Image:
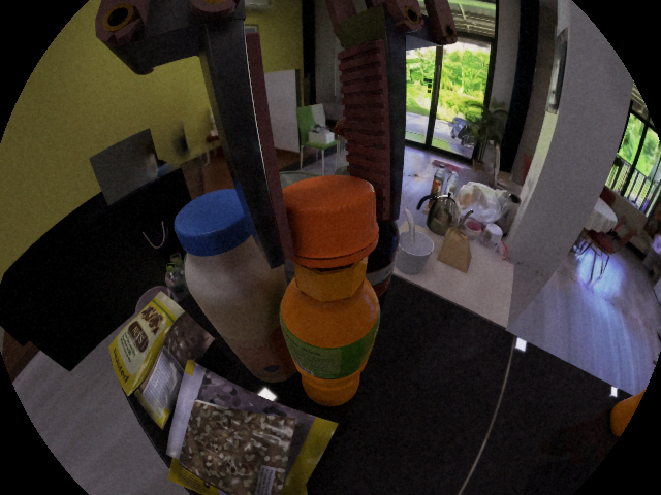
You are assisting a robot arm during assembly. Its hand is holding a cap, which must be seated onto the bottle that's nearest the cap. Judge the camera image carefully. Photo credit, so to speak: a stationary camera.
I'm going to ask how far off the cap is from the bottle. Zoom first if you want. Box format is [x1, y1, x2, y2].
[260, 150, 420, 310]
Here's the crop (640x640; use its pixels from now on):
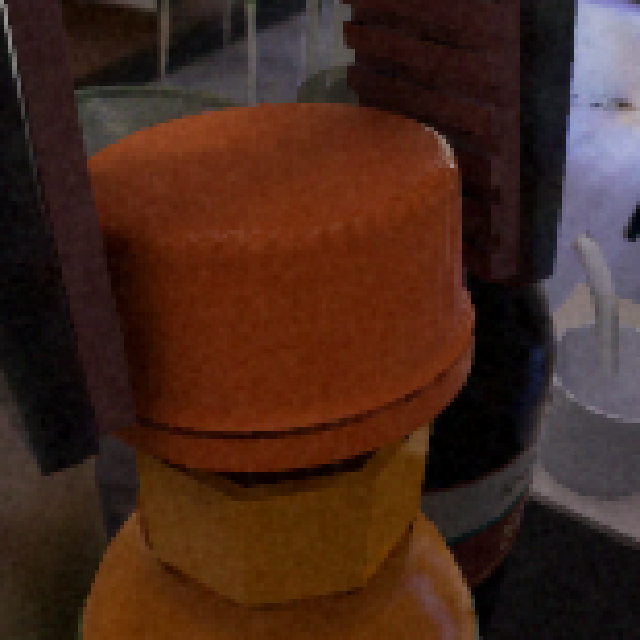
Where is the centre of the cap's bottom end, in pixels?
x=277, y=352
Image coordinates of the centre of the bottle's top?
x=275, y=385
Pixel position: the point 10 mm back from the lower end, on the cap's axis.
x=264, y=243
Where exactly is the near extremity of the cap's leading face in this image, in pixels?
x=275, y=471
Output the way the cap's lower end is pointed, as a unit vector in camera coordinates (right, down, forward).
[0.10, 0.84, 0.54]
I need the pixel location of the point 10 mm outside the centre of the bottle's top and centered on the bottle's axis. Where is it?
x=274, y=290
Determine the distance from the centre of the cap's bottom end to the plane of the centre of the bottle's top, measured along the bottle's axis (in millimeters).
3.5
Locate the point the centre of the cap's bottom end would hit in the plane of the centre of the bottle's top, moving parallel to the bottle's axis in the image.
x=277, y=384
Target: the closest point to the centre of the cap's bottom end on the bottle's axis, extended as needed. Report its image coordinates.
x=275, y=354
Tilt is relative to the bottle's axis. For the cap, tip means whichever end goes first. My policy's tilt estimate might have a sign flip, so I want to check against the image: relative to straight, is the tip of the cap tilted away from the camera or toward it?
The tip is tilted toward the camera.
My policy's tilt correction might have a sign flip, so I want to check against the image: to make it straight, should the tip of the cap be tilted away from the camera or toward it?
The tip should be tilted away from the camera.
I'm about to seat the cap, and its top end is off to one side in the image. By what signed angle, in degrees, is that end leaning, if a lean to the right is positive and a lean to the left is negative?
-5.3°
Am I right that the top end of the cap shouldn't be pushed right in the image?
No
